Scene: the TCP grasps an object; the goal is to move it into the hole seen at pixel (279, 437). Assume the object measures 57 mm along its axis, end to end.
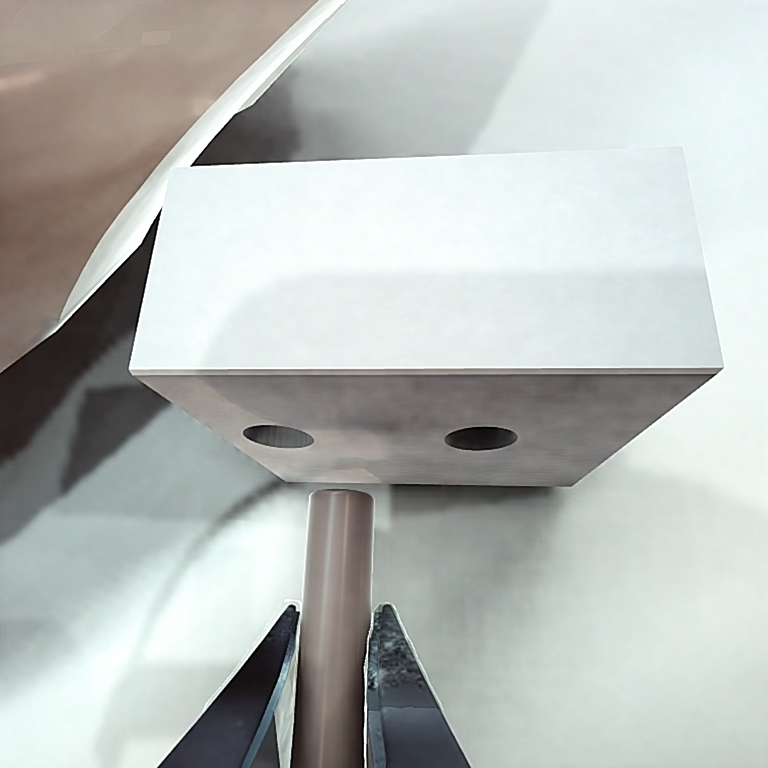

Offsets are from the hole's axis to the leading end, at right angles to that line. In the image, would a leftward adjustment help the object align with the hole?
Yes

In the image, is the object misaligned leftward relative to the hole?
No

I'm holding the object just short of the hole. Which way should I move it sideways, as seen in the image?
Left.

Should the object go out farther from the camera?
Yes
